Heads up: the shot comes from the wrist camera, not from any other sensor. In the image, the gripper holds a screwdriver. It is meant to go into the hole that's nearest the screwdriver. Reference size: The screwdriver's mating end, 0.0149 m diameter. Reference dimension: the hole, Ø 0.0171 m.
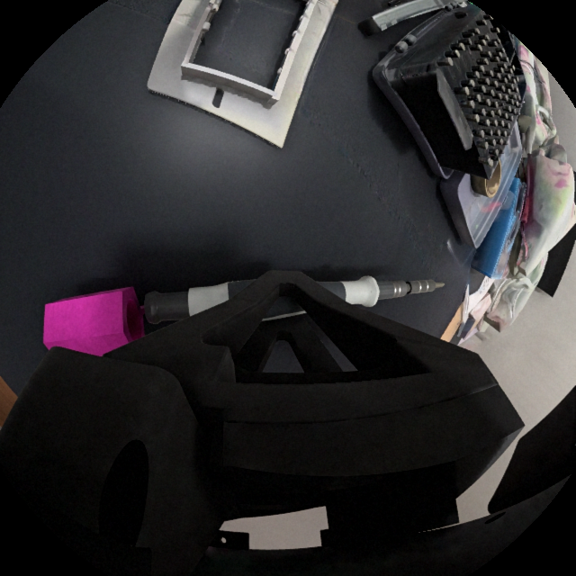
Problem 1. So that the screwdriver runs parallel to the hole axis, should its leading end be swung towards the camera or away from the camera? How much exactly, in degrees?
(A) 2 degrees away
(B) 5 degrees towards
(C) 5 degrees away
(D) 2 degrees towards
B
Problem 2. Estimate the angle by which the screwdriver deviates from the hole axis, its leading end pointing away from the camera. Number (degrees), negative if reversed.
5
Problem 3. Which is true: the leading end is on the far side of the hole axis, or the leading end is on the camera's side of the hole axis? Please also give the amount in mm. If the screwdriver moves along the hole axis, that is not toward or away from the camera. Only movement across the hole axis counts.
7.6 mm to the far side
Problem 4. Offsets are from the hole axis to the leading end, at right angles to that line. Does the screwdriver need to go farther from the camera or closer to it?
Closer to the camera, by 7.6 mm.
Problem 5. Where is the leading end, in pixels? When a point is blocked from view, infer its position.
[148, 307]
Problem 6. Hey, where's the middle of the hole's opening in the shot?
[134, 321]
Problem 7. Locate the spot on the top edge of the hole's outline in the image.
[131, 299]
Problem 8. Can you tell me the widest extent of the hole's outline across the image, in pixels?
45
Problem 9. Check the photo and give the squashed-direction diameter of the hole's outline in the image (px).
13
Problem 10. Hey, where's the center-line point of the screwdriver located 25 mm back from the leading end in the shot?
[206, 304]
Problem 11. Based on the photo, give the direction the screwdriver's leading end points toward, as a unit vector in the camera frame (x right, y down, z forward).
[-0.96, 0.07, -0.26]
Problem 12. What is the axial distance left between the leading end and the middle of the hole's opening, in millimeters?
4.9
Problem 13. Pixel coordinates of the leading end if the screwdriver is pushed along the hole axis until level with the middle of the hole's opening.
[138, 309]
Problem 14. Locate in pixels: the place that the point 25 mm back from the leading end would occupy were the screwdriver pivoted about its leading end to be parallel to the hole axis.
[206, 299]
